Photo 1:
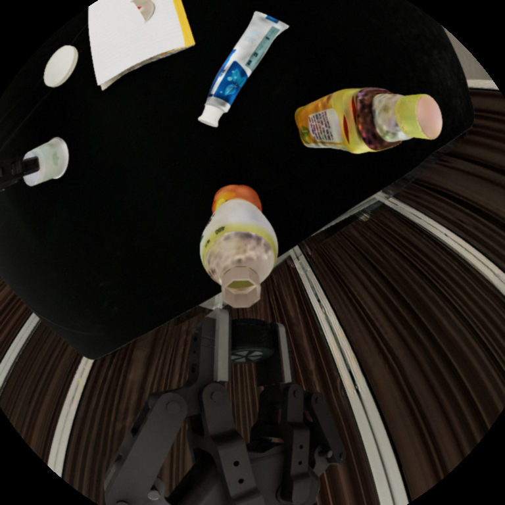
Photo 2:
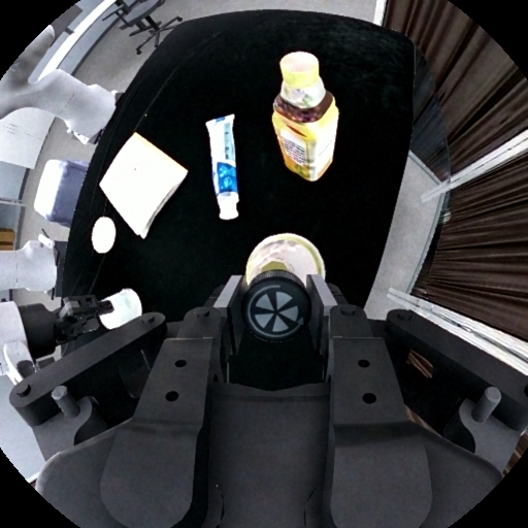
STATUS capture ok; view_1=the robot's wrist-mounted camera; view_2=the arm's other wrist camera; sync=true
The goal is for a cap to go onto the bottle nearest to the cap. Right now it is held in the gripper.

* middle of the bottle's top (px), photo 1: (241, 294)
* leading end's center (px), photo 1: (242, 330)
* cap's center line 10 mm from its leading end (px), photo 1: (244, 346)
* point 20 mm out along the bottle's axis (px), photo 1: (242, 318)
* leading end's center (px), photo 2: (276, 299)
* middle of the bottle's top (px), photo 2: (272, 279)
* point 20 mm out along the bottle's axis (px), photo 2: (265, 282)
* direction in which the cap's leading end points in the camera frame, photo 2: [0.06, -0.18, 0.98]
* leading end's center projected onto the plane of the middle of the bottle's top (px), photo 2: (282, 293)
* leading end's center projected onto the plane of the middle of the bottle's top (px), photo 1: (241, 305)
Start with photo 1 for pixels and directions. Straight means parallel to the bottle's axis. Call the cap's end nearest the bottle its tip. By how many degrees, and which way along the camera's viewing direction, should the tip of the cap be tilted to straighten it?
13° away from the camera
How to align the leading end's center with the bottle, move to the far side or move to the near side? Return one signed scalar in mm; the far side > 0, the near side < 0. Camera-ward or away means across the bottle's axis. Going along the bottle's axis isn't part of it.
-10
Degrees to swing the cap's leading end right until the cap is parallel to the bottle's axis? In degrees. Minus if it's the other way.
2
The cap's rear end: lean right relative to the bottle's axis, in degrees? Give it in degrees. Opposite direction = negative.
2
